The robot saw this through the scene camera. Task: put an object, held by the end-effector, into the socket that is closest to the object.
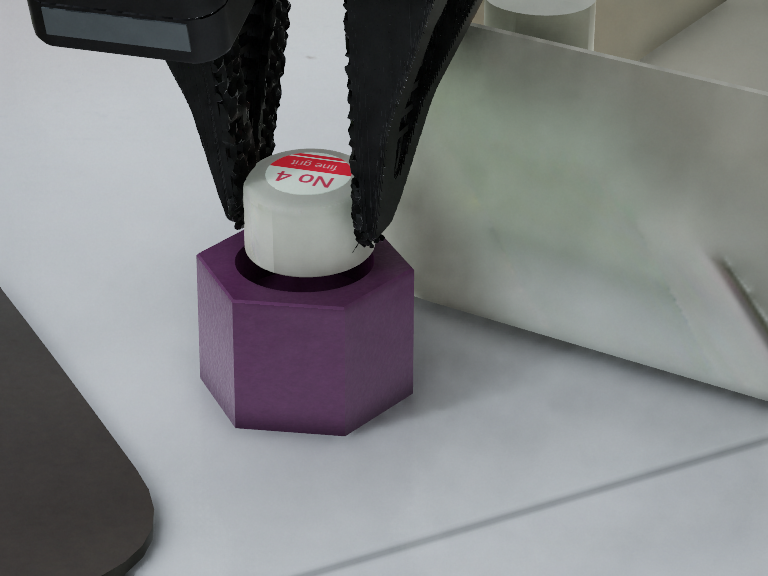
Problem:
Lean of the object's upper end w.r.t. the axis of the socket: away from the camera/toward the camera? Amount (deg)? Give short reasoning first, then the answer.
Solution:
If it were straight, the object would be seen about 64° from end-on
It's seen about 60° from end-on
Its upper end leans 64 - 60 = 4° toward the camera, so its bottom points away from the camera
So: Toward, 4 deg
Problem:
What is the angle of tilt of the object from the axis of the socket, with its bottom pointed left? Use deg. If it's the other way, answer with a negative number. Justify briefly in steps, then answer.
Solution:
Bottom at (310, 244)
10 mm back along its center line: (308, 206)
If it were straight, that would be at (309, 205)
The difference has a component of 1.1 px left
At about 4.34 px/mm, that's 1.1 / 4.34 = 0.3 mm
Its upper end leans asin(0.3 / 10) = 2° that way, so its bottom points right
So: -2
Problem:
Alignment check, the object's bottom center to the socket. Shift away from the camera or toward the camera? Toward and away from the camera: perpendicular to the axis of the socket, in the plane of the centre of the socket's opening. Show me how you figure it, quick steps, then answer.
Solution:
Bottom at (310, 244), socket at (304, 260)
Gap along the axis ≈ 2.6 mm
Pushed straight in, it lands at (310, 254)
Its miss has a component of 6.1 px away from the camera
Scale that way ≈ 1.92 px/mm
Offset = 6.1 / 1.92 = 3.2 mm
So: Toward
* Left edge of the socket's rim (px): (234, 261)
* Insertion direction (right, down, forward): [0.00, 0.89, 0.46]
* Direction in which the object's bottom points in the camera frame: [0.02, 0.85, 0.52]
